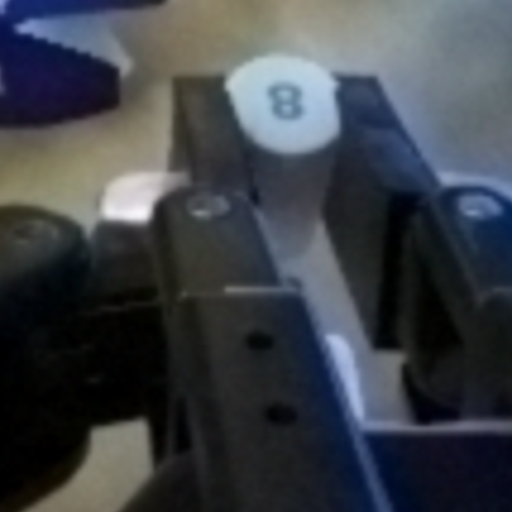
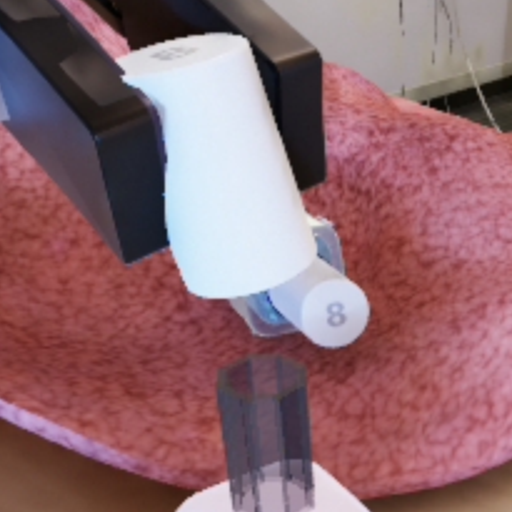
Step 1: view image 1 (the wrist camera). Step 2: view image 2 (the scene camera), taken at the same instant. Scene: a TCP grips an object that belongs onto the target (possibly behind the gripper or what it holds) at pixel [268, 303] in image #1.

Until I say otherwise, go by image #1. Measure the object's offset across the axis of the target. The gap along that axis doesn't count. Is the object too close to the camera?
No.

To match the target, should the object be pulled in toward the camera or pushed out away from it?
Pulled in

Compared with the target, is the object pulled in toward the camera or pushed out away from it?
Pushed out

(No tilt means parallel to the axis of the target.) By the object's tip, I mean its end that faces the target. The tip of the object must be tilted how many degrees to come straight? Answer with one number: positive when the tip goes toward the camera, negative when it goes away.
+7.9°

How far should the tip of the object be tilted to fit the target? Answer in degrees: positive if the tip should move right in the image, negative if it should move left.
+10.8°

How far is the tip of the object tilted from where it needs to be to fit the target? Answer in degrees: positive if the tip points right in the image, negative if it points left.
-10.8°

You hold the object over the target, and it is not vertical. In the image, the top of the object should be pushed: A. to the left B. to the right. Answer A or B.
A

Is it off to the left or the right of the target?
right
